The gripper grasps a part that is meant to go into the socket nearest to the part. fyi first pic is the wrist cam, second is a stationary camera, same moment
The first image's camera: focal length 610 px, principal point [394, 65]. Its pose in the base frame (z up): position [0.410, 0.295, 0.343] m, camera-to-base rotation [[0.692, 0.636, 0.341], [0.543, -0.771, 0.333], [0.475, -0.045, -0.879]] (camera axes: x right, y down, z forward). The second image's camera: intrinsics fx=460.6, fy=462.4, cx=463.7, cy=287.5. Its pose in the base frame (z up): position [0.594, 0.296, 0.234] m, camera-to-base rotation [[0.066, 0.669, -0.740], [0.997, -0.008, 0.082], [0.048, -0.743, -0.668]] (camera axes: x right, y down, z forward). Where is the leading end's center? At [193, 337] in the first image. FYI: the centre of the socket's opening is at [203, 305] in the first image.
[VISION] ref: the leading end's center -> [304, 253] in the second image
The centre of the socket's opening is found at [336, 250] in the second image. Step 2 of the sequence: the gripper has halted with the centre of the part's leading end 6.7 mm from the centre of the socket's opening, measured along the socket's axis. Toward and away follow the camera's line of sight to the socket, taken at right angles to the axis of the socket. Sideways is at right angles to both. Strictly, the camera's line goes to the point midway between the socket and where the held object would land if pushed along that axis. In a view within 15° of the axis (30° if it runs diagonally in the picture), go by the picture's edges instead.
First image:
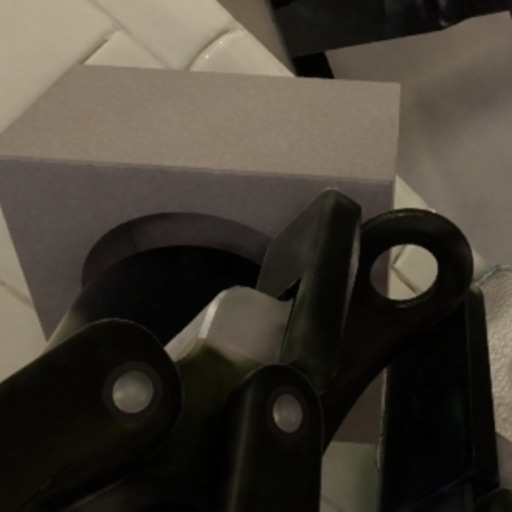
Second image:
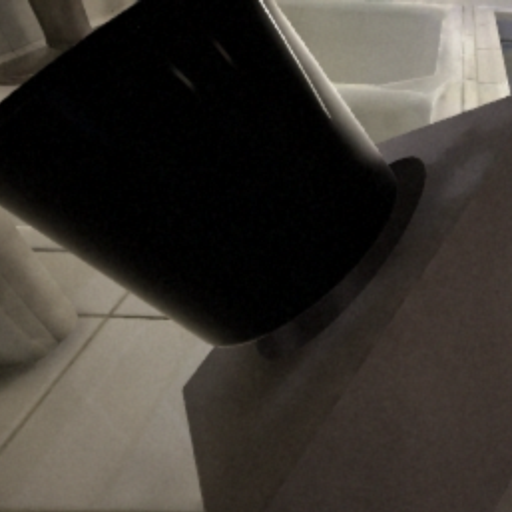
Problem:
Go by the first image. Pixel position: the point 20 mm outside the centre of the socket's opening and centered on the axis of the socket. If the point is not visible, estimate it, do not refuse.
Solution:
[180, 364]
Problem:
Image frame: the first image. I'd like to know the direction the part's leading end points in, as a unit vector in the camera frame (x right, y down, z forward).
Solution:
[-0.07, -0.35, 0.94]
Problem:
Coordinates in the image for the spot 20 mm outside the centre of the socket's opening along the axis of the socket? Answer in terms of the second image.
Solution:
[280, 207]
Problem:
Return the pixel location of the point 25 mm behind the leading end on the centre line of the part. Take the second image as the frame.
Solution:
[238, 187]
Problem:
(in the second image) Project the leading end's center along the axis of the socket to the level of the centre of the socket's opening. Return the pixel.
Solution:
[322, 266]
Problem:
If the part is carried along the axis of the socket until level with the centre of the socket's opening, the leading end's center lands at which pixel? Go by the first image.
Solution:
[200, 319]
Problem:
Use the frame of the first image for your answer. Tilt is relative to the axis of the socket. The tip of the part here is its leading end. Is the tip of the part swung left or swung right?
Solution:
It's swung left.
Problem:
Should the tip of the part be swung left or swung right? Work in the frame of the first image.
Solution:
It should be swung right.
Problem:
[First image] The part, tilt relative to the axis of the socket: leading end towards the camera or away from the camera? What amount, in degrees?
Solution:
10° away
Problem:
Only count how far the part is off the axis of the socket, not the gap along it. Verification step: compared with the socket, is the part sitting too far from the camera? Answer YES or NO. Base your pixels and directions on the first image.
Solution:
YES
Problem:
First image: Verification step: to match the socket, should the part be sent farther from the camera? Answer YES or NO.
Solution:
NO
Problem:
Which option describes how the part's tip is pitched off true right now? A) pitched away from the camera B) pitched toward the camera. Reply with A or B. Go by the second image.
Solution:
A
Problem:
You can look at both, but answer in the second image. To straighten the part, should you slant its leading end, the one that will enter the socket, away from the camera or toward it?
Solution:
toward
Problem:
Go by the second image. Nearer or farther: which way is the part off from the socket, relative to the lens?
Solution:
Farther
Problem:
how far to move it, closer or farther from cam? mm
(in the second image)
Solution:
closer, 0.8 mm
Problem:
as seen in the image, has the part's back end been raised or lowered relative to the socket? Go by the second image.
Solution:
it's been raised.
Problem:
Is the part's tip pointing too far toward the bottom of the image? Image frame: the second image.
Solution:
Yes
